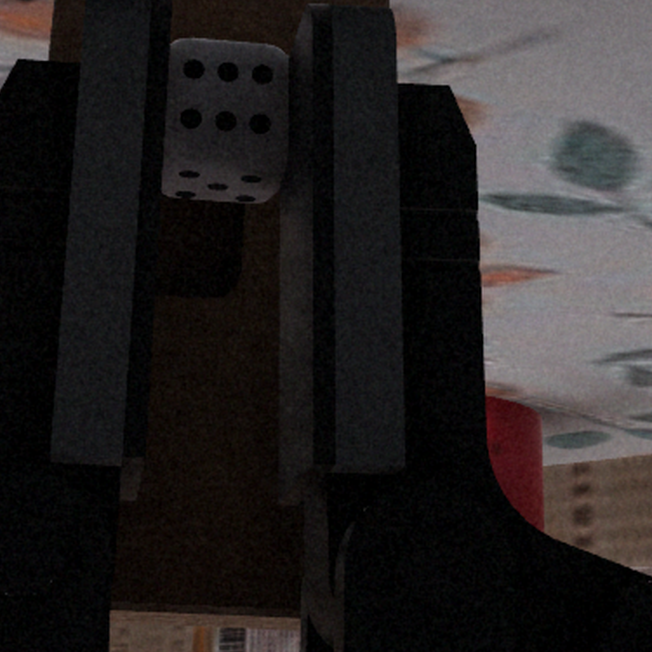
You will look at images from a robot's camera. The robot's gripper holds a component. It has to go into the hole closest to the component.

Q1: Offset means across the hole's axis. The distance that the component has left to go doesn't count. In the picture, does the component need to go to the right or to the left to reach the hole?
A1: It needs to go to the left.
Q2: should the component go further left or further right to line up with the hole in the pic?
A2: further left
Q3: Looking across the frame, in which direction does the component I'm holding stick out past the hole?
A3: To the right.
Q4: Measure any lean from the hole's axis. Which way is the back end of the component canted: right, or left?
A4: It's canted right.
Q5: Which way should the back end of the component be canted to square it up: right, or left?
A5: It should be canted left.
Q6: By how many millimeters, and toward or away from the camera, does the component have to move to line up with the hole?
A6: 5.3 mm away from the camera.
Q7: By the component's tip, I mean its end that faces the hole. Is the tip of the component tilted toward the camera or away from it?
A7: away
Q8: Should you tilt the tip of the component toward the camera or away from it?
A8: toward
